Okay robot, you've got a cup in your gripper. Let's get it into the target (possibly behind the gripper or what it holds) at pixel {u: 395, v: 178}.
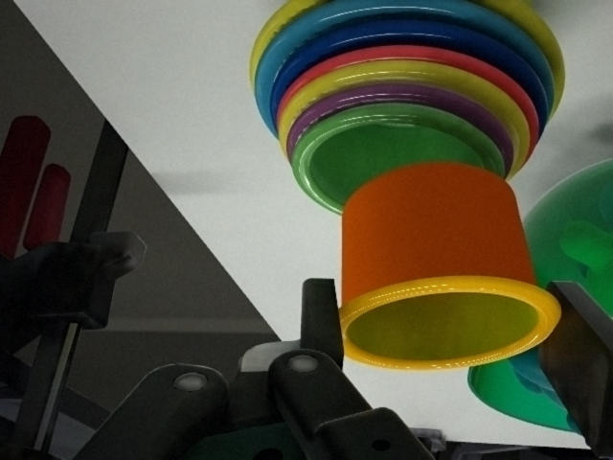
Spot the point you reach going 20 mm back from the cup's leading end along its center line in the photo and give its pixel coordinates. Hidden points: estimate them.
[435, 278]
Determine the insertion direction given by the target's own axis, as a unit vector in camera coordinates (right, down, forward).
[0.12, -0.87, 0.47]
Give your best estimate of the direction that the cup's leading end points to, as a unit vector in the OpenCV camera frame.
[-0.02, -0.87, 0.50]
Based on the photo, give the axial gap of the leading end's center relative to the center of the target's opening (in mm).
11.0 mm
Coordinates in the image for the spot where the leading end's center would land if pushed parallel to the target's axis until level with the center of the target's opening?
[428, 167]
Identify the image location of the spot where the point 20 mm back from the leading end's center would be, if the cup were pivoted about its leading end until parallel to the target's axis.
[423, 278]
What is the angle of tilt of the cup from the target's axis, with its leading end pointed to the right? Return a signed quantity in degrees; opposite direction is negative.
-8
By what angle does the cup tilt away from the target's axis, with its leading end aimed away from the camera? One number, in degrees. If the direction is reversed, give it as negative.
1
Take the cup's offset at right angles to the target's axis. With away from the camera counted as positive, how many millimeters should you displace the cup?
6.1 mm
